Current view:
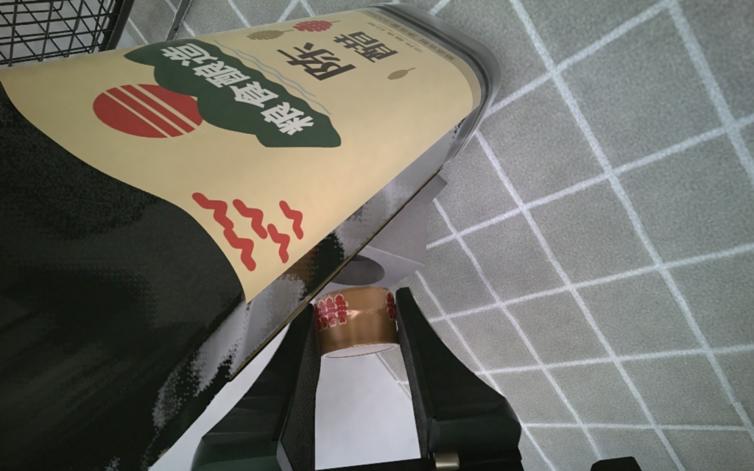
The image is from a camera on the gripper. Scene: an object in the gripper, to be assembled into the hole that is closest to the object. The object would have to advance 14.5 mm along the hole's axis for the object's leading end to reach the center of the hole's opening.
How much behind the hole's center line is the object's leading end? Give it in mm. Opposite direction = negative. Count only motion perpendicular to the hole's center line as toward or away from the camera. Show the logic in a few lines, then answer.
Leading end at (353, 297), hole at (346, 270)
Gap along the axis ≈ 14.5 mm
Pushed straight in, it lands at (357, 266)
Its miss has a component of 5.0 px toward the viewer
Scale that way ≈ 0.94 px/mm
Offset = 5.0 / 0.94 = 5.3 mm
Answer: -5.3
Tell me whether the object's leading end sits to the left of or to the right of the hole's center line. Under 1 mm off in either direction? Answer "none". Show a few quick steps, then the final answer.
Leading end at (353, 297), hole at (346, 270)
Gap along the axis ≈ 14.5 mm
Pushed straight in, it lands at (357, 266)
Its miss has a component of 10.9 px to the right
Scale that way ≈ 2.25 px/mm
Offset = 10.9 / 2.25 = 4.8 mm
Answer: Right
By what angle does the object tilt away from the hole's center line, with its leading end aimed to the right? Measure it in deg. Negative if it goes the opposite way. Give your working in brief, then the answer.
Leading end at (353, 297)
20 mm back along its center line: (359, 345)
If it were straight, that would be at (347, 344)
The difference has a component of 12.6 px to the right
At about 2.5 px/mm, that's 12.6 / 2.5 = 5.0 mm
Its back end leans asin(5.0 / 20) = 14° that way, so its leading end points to the left
Answer: -14
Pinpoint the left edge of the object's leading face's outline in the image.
(313, 302)
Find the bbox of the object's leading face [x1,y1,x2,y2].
[313, 285, 392, 308]
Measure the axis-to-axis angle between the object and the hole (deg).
16 degrees
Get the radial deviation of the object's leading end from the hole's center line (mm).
7.2 mm
